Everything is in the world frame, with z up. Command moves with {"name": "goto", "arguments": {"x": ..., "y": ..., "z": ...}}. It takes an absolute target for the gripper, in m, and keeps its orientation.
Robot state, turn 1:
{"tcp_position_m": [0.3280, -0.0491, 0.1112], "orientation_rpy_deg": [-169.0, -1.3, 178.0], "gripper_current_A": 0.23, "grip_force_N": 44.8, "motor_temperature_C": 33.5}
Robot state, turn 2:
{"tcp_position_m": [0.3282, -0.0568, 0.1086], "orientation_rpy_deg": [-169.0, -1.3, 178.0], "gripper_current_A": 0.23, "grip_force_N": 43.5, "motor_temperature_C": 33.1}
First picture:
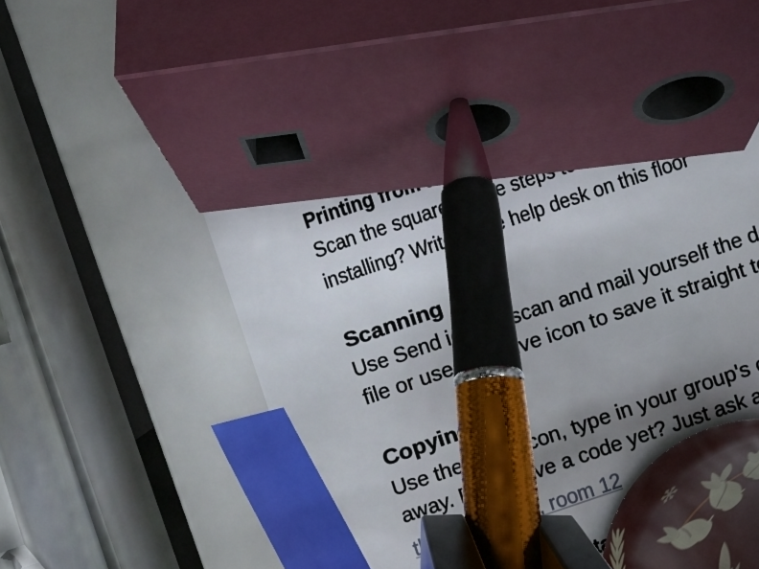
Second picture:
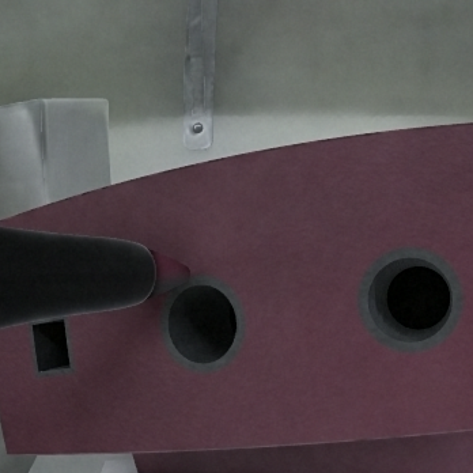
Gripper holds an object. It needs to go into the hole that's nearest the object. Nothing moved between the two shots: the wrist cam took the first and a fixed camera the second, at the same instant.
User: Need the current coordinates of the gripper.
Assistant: [0.3282, -0.0568, 0.1086]
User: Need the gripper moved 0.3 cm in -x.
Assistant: {"name": "goto", "arguments": {"x": 0.3252, "y": -0.0568, "z": 0.1086}}
